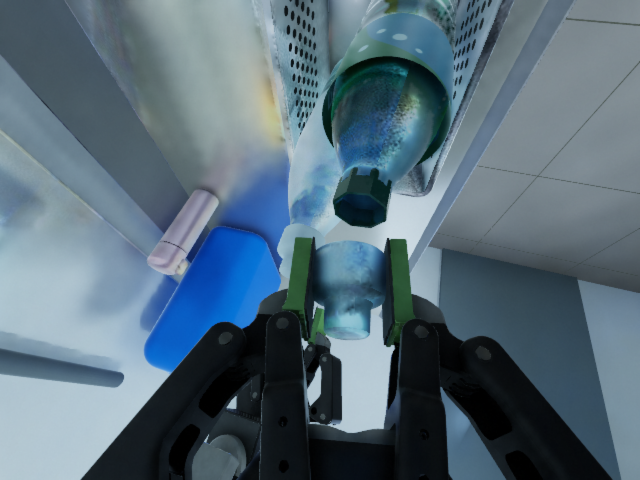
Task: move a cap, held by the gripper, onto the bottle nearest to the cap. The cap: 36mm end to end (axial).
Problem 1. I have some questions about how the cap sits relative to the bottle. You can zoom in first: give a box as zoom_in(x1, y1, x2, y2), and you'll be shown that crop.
zoom_in(230, 170, 460, 400)
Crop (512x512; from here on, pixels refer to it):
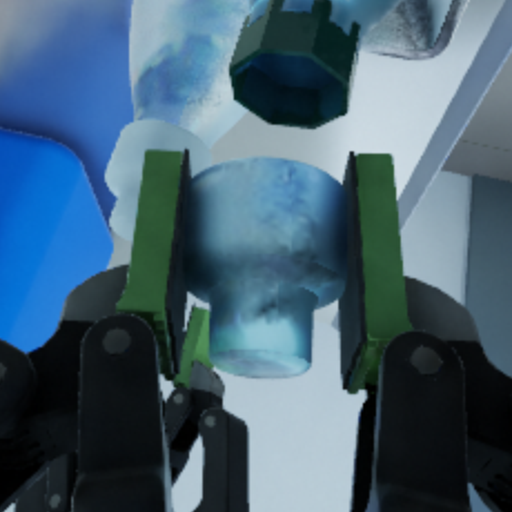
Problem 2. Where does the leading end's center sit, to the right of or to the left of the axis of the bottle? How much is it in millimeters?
Right, 0.9 mm
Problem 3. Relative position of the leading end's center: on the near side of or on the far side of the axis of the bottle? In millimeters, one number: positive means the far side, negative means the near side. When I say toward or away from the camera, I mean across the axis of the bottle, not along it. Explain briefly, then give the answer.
Leading end at (264, 196), bottle at (288, 91)
Gap along the axis ≈ 26.1 mm
Pushed straight on, it lands at (289, 102)
Its miss has a component of 10.4 px to the far side
Scale that way ≈ 2.65 px/mm
Offset = 10.4 / 2.65 = 3.9 mm
Answer: 3.9
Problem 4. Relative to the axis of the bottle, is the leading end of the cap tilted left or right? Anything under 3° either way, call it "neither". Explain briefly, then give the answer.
Leading end at (264, 196)
30 mm back along its center line: (260, 336)
If it were straight, that would be at (230, 331)
The difference has a component of 30.6 px right
At about 5.34 px/mm, that's 30.6 / 5.34 = 5.7 mm
Its back end leans asin(5.7 / 30) = 11° that way, so its leading end points left
Answer: Left
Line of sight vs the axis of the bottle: 52°
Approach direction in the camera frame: [0.27, -0.82, 0.51]
